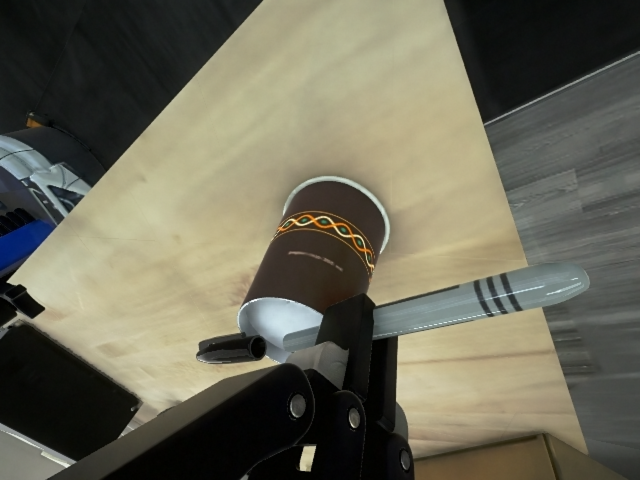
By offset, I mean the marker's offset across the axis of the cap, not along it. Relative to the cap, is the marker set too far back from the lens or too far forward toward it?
Too far back from the lens, 2.3 mm.

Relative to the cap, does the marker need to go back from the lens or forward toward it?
Forward toward the lens, 2.3 mm.

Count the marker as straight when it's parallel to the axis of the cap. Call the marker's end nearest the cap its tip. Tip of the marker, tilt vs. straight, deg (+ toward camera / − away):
-10°

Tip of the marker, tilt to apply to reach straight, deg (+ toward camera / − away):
10°

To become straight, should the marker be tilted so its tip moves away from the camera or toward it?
It should be tilted so its tip moves toward the camera.

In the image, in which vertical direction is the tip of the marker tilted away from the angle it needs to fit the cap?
Down
